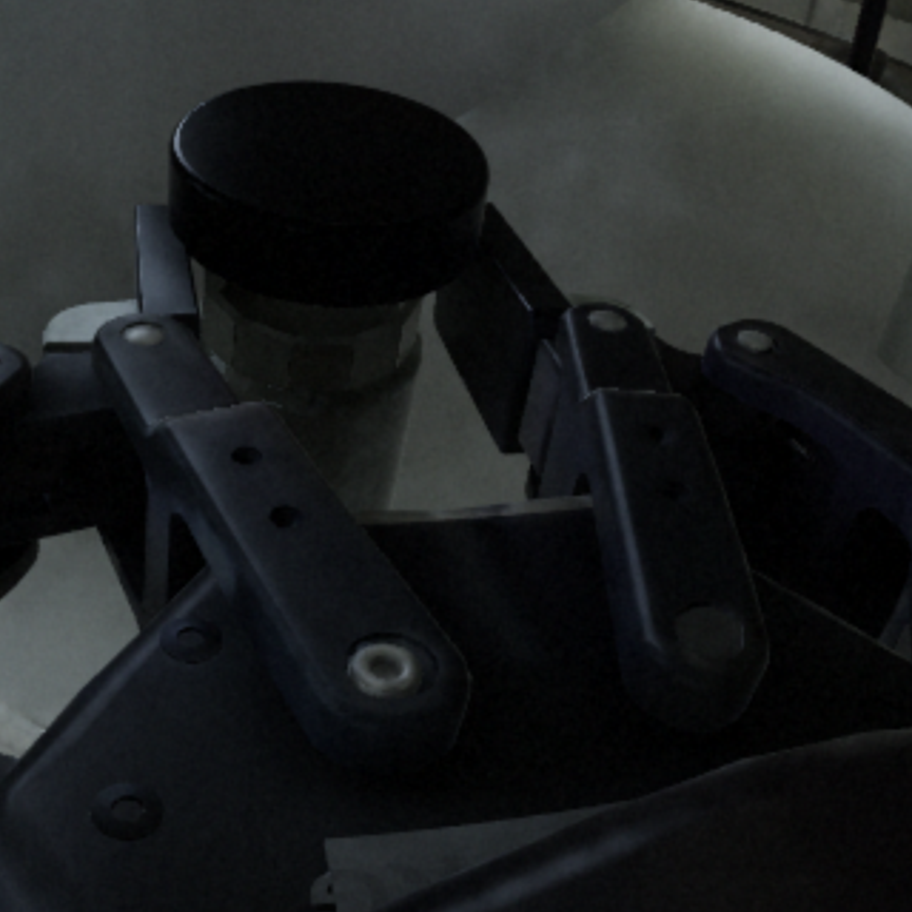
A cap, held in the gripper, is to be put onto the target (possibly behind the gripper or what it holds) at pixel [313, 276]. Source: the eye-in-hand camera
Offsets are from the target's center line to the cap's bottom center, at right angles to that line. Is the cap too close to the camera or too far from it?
Too close
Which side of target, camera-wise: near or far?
Near.
